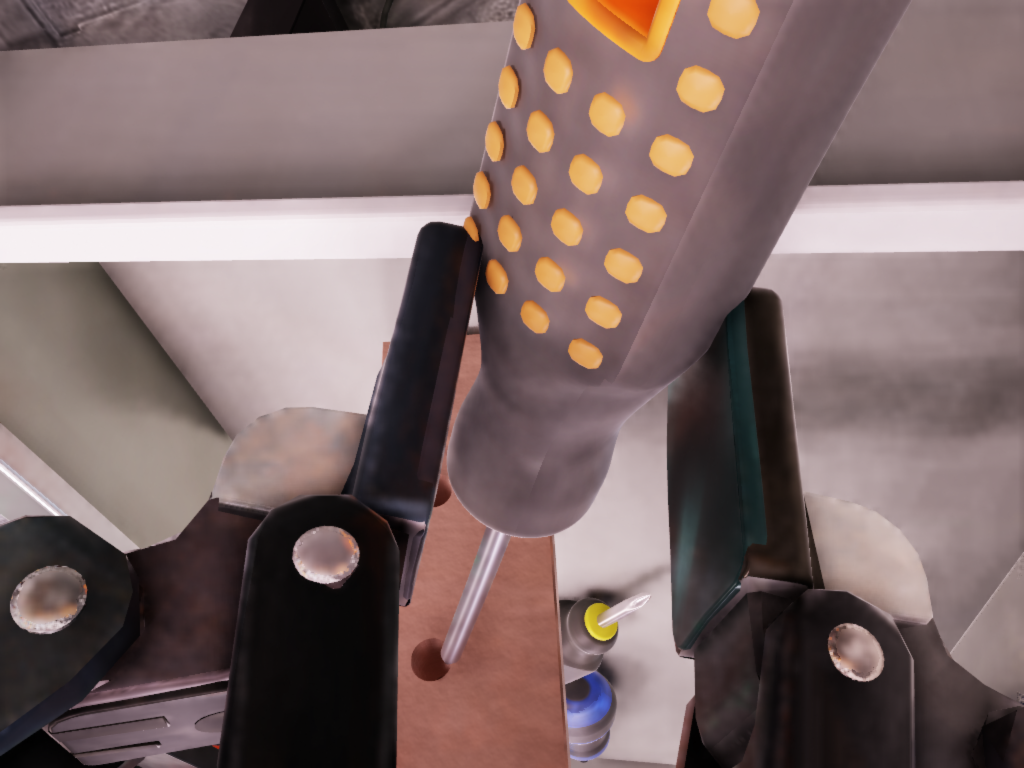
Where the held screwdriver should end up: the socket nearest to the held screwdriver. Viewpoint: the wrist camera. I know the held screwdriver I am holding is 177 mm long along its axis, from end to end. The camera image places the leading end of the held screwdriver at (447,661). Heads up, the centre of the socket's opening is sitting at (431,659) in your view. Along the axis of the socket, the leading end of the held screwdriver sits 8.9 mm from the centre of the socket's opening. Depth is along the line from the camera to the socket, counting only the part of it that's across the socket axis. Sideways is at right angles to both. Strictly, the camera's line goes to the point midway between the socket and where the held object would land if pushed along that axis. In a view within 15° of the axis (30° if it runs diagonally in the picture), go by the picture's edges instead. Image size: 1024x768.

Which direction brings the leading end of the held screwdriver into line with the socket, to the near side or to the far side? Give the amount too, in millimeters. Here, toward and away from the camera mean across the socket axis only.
5.3 mm to the far side
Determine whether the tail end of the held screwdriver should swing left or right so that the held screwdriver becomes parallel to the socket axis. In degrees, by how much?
17° left
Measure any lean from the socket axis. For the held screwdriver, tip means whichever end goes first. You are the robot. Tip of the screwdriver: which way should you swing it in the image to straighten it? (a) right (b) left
a
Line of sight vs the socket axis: 20°
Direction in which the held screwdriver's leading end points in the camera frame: [-0.20, 0.62, 0.76]
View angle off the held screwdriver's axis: 23°
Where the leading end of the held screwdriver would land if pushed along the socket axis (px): (453,674)
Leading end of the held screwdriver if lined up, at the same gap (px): (425,646)
